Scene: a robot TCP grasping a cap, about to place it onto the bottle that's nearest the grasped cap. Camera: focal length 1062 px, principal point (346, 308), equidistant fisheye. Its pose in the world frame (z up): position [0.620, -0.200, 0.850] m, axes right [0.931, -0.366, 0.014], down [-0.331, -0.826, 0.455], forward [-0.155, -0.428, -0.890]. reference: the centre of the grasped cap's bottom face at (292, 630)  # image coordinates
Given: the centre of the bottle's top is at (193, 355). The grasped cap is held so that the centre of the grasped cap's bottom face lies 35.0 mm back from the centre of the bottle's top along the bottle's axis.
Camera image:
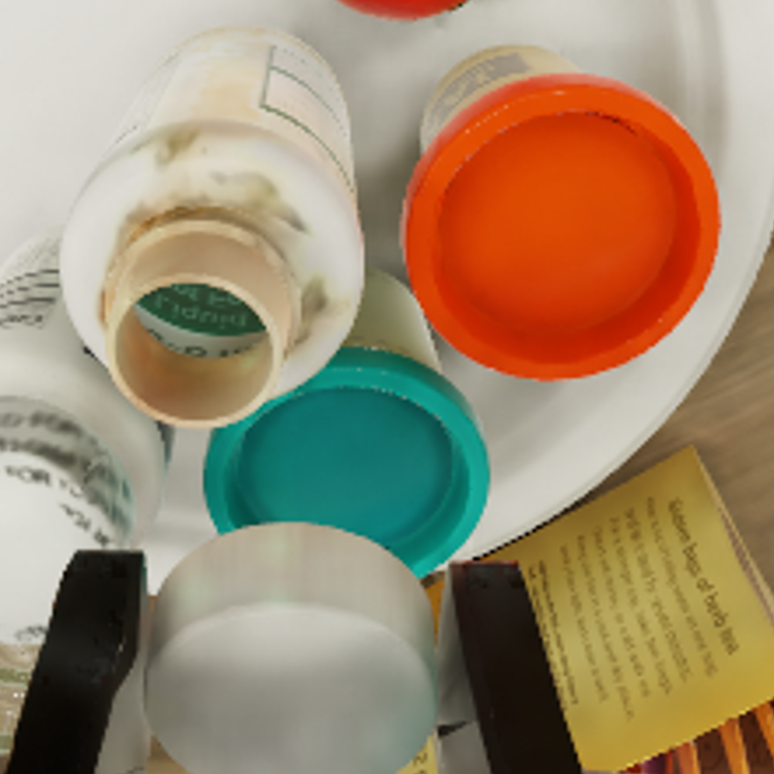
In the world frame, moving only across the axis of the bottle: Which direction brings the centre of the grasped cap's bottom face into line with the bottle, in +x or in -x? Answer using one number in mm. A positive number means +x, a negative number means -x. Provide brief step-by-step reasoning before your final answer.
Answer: Move right ≈ -14.1 mm, along [0.86, -0.50, 0.00]
Move away from the camera ≈ -8.8 mm, along [-0.50, -0.86, 0.00]
x: -14.1 × 0.86 + -8.8 × -0.5 = -7.7 mm
Answer: -7.7
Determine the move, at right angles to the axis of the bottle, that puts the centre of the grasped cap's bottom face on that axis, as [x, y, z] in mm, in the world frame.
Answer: [-7.7, 14.7, 0.0]
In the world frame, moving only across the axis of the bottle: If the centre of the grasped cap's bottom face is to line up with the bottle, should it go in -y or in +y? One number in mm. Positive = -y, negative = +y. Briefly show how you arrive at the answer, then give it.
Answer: Move right ≈ -14.1 mm, along [0.86, -0.50, 0.00]
Move away from the camera ≈ -8.8 mm, along [-0.50, -0.86, 0.00]
y: -14.1 × -0.5 + -8.8 × -0.86 = 14.6 mm
Answer: -14.6
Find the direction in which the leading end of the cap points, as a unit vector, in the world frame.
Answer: [-0.01, -0.02, -1.00]
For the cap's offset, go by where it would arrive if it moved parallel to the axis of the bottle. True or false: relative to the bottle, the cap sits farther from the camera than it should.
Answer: True
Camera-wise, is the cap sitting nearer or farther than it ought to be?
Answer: farther
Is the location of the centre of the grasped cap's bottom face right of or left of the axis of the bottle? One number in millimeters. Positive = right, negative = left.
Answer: 14.1
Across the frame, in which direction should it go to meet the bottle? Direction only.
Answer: left
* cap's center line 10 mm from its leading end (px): (290, 705)
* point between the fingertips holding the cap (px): (291, 620)
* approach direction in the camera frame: [-0.01, -0.46, 0.89]
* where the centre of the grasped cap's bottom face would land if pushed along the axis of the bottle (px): (300, 431)
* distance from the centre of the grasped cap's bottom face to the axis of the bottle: 16.6 mm
